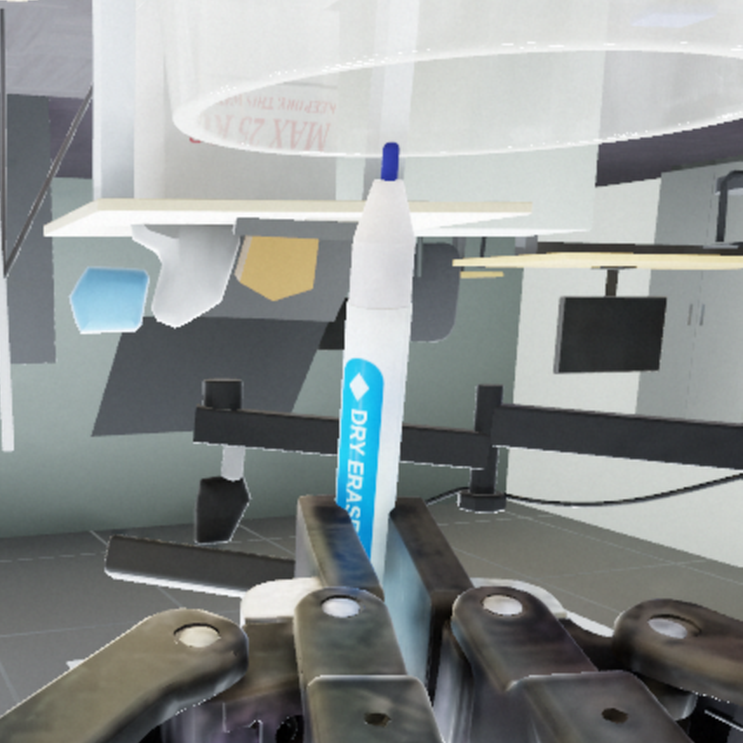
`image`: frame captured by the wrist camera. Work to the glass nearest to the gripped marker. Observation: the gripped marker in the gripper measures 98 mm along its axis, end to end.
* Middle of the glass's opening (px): (471, 117)
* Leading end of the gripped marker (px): (391, 141)
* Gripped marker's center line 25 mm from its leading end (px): (378, 322)
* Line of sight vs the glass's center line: 81 degrees
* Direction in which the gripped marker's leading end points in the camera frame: [-0.01, -0.90, -0.44]
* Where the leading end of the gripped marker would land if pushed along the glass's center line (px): (392, 128)
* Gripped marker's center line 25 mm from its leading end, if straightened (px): (386, 326)
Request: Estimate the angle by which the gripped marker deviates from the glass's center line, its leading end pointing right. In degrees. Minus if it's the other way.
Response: +3
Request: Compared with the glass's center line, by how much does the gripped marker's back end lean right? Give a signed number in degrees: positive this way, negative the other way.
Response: -3
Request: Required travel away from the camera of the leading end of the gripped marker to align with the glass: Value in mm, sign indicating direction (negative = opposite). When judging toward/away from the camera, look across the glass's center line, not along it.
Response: -5.5
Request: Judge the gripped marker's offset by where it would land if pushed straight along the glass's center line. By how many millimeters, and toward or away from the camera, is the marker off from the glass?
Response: 5.5 mm away from the camera.
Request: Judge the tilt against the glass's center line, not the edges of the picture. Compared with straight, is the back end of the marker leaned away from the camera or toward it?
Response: Away from the camera
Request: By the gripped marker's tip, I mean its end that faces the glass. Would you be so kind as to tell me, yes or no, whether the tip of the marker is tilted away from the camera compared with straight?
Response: No
